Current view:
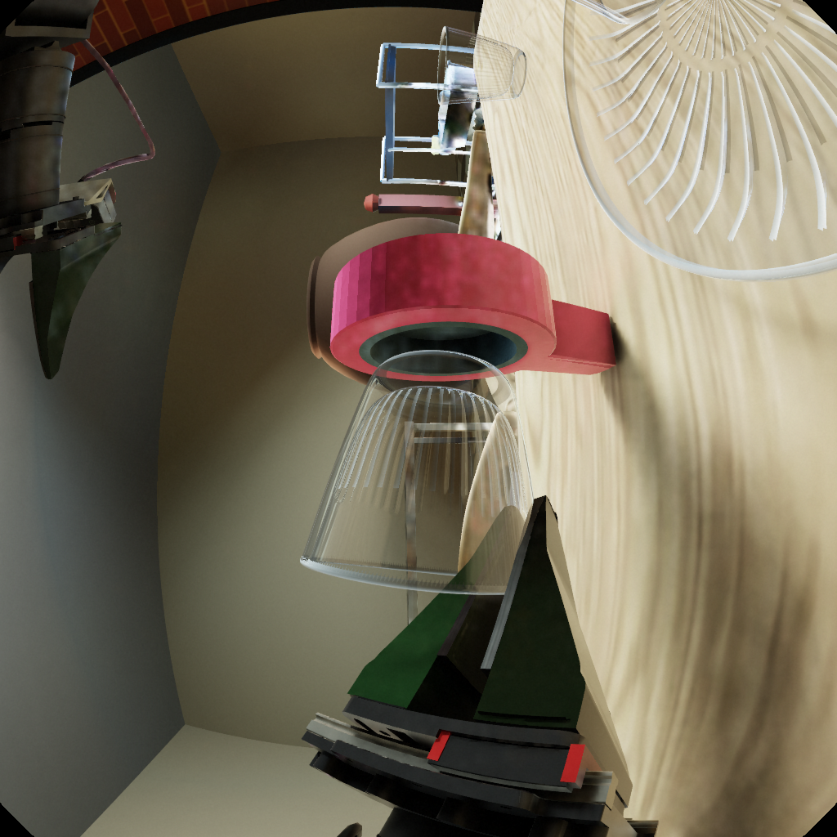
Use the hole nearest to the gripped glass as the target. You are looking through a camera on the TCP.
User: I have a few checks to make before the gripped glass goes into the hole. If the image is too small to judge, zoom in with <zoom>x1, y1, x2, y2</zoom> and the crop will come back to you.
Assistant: <zoom>300, 240, 730, 670</zoom>
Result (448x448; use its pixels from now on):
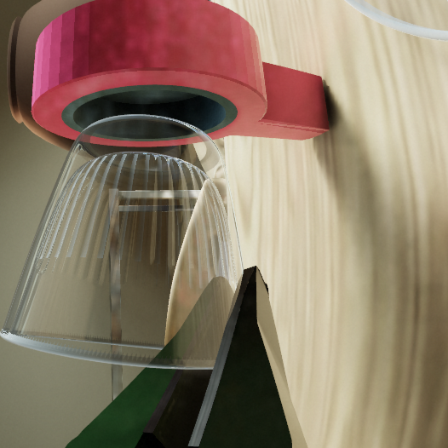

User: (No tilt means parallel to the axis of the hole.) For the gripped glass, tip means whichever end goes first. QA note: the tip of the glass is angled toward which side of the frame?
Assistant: Right

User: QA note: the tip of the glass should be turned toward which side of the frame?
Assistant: Left

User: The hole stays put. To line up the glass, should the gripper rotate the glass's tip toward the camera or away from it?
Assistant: Rotate the tip 10.8° toward the camera.

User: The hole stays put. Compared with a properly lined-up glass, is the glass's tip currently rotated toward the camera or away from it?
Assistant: The tip is rotated 10.8° away from the camera.

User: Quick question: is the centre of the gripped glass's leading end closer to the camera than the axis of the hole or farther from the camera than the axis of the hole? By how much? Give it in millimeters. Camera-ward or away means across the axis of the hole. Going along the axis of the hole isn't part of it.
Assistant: closer, 13.2 mm
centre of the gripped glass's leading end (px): [148, 147]
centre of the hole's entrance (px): [149, 118]
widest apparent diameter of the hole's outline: 153 px
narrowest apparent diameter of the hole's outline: 49 px
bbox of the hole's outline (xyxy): [73, 89, 226, 138]
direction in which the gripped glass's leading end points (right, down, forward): [0.11, -0.94, 0.33]
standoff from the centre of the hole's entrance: 16.4 mm
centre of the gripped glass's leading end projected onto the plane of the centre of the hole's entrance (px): [147, 108]
